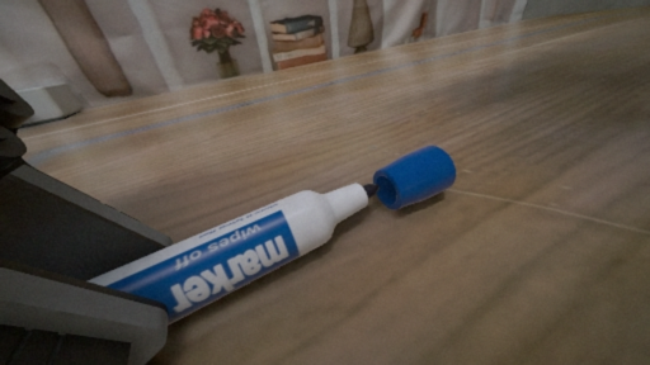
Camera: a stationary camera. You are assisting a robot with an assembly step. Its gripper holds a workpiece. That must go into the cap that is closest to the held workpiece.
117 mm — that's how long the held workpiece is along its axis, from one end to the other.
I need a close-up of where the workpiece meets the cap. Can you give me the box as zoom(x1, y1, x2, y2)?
zoom(300, 110, 430, 240)
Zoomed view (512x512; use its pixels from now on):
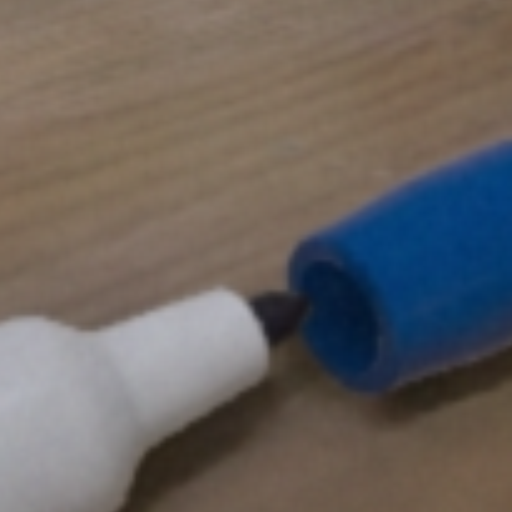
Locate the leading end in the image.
(315, 299)
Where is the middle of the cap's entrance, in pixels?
(336, 317)
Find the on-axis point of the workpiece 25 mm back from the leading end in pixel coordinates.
(76, 413)
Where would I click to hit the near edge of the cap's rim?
(367, 304)
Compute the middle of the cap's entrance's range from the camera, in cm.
8.2 cm
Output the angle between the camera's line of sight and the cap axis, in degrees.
59°
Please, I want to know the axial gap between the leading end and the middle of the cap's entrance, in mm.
0.0 mm
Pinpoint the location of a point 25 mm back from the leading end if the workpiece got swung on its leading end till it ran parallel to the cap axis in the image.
(72, 407)
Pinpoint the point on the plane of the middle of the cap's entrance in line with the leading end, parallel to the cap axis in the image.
(315, 299)
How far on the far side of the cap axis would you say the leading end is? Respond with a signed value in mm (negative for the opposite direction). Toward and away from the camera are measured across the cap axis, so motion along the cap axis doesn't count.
2.1
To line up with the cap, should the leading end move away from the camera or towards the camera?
Towards
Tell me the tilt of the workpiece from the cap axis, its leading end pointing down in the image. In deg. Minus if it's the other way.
-1
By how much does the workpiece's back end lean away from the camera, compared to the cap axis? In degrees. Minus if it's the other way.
0
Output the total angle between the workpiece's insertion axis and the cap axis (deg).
1°
